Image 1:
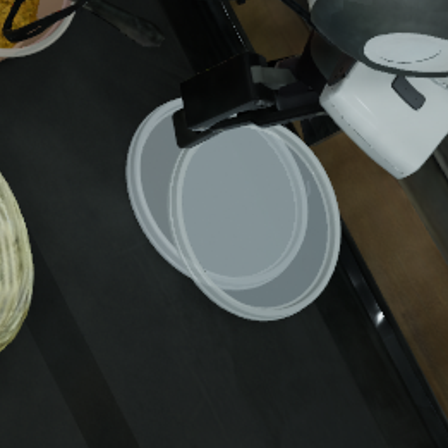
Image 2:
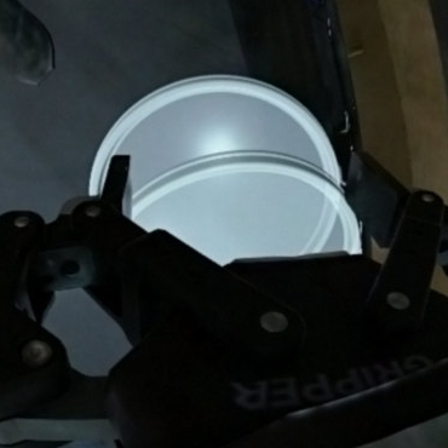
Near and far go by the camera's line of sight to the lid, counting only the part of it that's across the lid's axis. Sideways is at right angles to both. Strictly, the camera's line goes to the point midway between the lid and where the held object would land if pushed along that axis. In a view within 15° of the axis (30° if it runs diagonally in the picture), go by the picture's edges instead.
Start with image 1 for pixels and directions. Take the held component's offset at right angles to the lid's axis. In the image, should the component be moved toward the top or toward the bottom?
Top

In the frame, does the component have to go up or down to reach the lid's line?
It has to go up in the frame.

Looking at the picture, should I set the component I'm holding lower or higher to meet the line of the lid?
higher

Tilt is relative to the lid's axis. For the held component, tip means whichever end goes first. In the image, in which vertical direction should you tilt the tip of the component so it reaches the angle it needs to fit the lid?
Down
